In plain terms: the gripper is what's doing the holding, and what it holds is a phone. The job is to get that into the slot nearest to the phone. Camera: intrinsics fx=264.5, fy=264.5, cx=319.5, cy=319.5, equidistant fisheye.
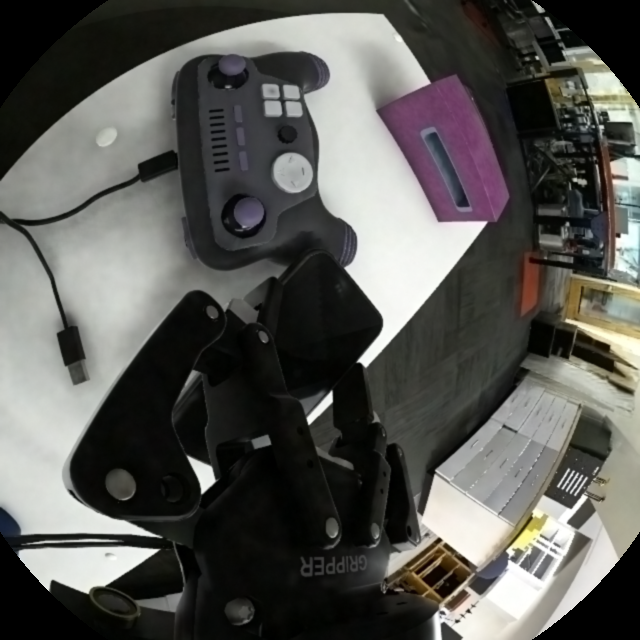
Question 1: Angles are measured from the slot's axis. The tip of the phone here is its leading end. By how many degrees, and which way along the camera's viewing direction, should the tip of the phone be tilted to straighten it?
5° away from the camera
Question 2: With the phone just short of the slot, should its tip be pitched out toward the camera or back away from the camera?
Back away from the camera
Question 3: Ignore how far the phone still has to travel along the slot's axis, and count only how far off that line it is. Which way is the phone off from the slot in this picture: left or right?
right
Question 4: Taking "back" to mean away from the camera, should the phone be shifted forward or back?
back
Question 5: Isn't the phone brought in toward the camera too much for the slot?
Yes
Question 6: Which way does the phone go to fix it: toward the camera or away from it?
Away from the camera, 7 mm.
